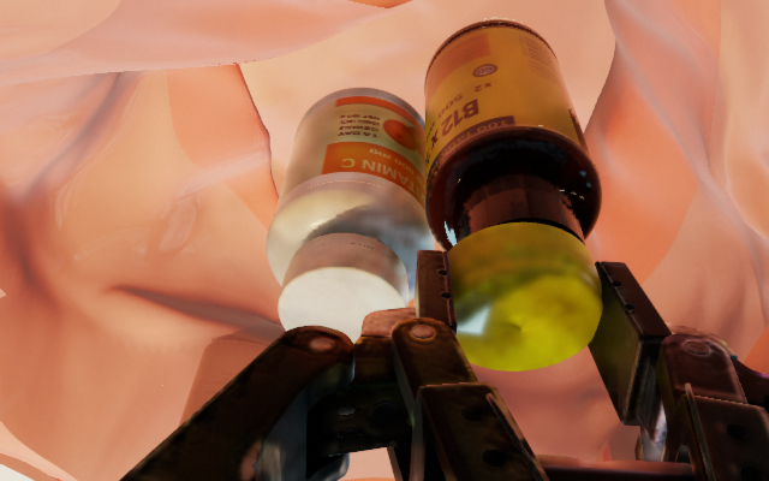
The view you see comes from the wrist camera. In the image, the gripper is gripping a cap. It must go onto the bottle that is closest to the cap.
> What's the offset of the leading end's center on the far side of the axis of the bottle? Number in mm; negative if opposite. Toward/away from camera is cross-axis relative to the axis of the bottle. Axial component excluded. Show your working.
Leading end at [513, 280], bottle at [523, 268]
Gap along the axis ≈ 3.2 mm
Pushed straight on, it lands at [512, 272]
Its miss has a component of 2.2 px to the far side
Scale that way ≈ 2.88 px/mm
Offset = 2.2 / 2.88 = 0.8 mm
=> 0.8
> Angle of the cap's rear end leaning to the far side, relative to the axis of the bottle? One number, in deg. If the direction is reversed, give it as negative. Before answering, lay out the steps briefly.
If it were straight, the cap would be seen about 43° from end-on
It's seen about 48° from end-on
Its rear end leans 48 - 43 = 5° to the far side, so its leading end points to the near side
=> 5
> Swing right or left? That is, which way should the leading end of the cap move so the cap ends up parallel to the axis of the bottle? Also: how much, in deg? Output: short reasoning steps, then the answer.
Leading end at [513, 280]
10 mm back along its center line: [518, 311]
If it were straight, that would be at [518, 309]
The difference has a component of 0.0 px right
At about 4.2 px/mm, that's 0.0 / 4.2 = 0.0 mm
Its rear end leans asin(0.0 / 10) = 0° that way
=> 0 deg
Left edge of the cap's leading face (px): [436, 292]
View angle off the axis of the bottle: 43 deg
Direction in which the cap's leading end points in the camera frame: [0.03, -0.69, 0.72]
